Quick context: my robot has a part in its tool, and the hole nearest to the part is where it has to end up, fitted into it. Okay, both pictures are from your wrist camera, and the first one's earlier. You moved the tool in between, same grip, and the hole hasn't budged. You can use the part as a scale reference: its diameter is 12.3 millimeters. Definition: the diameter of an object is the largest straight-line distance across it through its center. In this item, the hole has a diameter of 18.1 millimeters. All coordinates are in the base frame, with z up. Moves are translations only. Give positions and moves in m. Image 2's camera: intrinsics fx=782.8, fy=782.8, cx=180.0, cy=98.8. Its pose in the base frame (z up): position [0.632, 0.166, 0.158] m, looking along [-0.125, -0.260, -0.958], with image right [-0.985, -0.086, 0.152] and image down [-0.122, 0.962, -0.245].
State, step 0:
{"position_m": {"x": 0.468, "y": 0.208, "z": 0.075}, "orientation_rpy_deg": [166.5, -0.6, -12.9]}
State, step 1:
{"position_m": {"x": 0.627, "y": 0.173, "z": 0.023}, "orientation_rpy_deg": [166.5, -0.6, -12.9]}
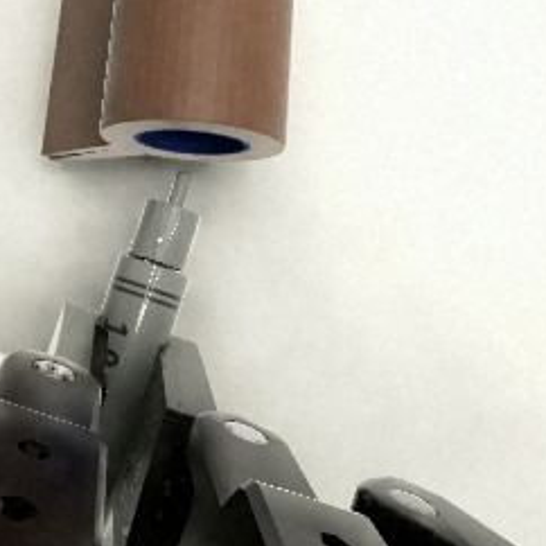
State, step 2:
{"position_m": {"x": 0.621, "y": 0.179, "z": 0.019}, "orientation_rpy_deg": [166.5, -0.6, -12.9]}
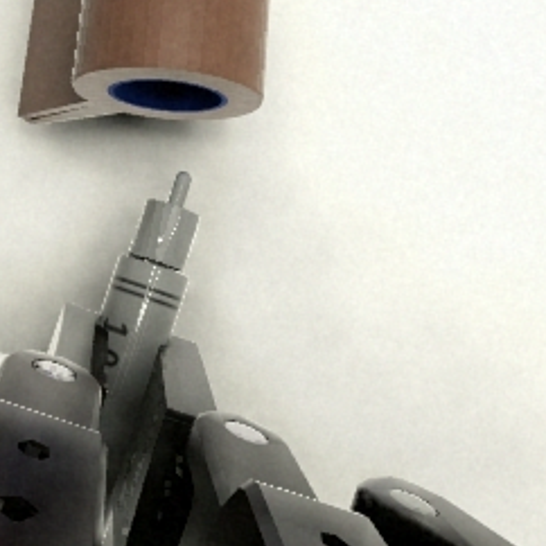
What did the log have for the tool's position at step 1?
{"x": 0.627, "y": 0.173, "z": 0.023}

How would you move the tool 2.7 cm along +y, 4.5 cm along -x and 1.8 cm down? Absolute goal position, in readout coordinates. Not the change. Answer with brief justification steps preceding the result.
Now at {"x": 0.621, "y": 0.179, "z": 0.019}
Move by {"x": -0.045, "y": 0.027, "z": -0.018}
x: 0.621 - 0.045 = 0.576
y: 0.179 + 0.027 = 0.206
z: 0.019 - 0.018 = 0.001
=> {"x": 0.576, "y": 0.206, "z": 0.001}
